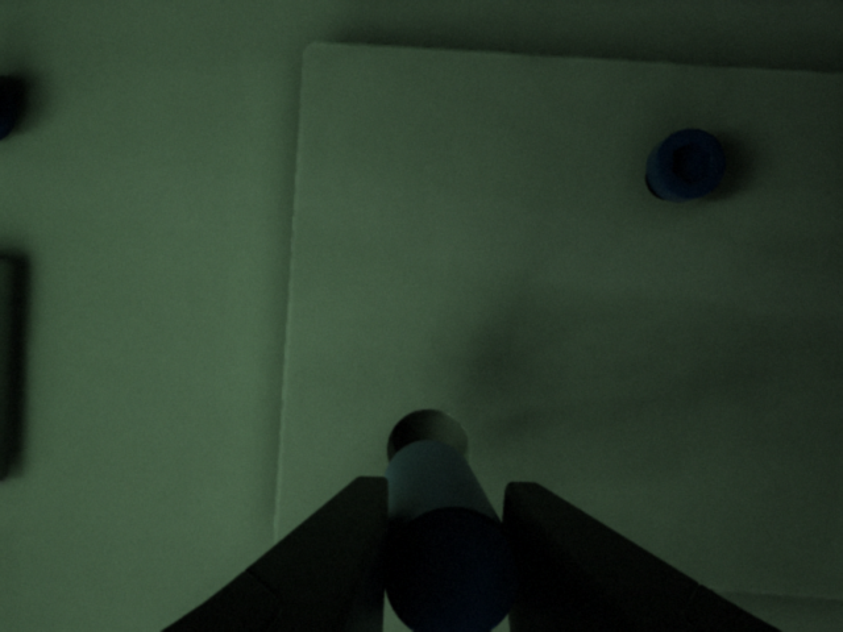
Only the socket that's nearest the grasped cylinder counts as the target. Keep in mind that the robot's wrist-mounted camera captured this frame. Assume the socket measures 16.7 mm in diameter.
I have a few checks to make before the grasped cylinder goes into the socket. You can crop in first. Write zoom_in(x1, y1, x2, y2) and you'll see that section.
zoom_in(280, 300, 610, 630)
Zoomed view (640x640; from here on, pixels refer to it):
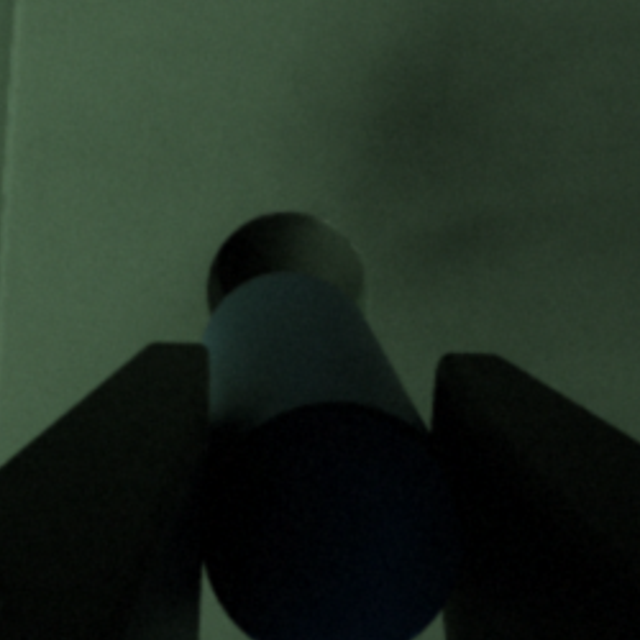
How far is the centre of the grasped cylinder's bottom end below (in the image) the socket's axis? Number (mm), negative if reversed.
1.6
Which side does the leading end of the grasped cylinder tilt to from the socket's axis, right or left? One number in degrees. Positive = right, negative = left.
-5
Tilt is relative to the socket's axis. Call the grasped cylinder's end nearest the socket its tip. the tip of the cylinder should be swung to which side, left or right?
right
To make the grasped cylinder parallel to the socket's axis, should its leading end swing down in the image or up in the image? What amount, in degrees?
3 degrees up
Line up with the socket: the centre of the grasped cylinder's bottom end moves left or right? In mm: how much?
0.4 mm left
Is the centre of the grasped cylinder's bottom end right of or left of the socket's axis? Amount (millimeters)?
0.4 mm right
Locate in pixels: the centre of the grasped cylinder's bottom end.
[287, 357]
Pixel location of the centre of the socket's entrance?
[288, 291]
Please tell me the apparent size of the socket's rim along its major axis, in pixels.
160
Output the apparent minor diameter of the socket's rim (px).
157
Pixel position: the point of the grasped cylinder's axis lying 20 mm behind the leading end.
[301, 411]
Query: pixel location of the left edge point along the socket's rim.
[207, 291]
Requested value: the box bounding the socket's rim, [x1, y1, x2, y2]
[209, 212, 368, 370]
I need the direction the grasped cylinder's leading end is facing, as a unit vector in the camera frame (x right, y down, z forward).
[-0.05, 0.00, 1.00]
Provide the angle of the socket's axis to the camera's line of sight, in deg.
12
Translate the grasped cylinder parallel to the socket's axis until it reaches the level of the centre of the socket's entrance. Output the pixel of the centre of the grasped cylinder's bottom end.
[292, 307]
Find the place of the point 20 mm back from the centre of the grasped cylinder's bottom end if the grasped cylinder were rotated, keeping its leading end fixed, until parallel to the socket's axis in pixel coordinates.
[281, 422]
